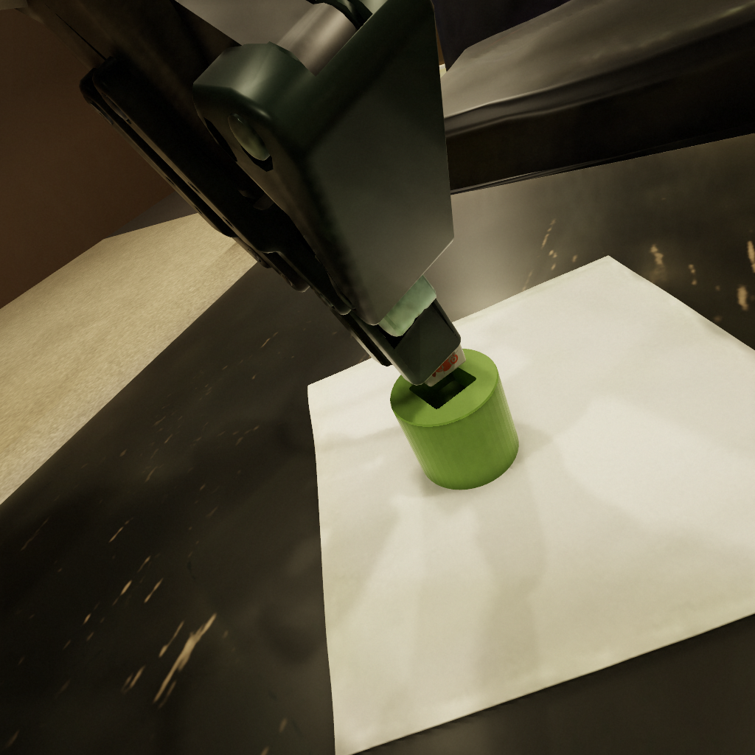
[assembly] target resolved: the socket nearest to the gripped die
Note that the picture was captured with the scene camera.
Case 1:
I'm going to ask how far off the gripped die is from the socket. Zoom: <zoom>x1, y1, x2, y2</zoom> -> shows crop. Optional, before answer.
<zoom>400, 320, 520, 440</zoom>
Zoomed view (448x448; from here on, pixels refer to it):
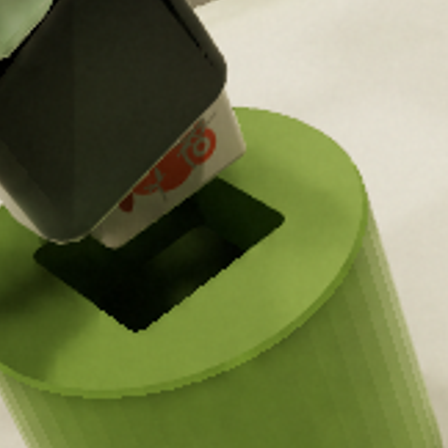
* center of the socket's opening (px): (155, 237)
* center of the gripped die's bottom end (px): (134, 173)
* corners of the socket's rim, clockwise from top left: (27, 256), (171, 150), (290, 218), (137, 335)
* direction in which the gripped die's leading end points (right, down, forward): [0.38, 0.73, 0.57]
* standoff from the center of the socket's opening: 2.6 mm
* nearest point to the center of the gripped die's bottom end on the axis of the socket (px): (146, 216)
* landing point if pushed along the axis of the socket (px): (143, 195)

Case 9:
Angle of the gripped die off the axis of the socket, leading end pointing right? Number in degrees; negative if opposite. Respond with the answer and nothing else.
1

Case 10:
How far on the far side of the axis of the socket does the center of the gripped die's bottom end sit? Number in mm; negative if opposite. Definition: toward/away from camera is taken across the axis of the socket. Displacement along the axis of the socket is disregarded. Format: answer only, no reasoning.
6.5

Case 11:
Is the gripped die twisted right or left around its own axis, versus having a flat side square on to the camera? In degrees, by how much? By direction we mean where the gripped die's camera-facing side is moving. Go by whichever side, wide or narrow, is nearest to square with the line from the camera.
right, 23°

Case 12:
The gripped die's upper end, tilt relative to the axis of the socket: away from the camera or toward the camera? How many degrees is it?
0°

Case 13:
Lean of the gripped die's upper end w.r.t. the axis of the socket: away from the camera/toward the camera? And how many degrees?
0°
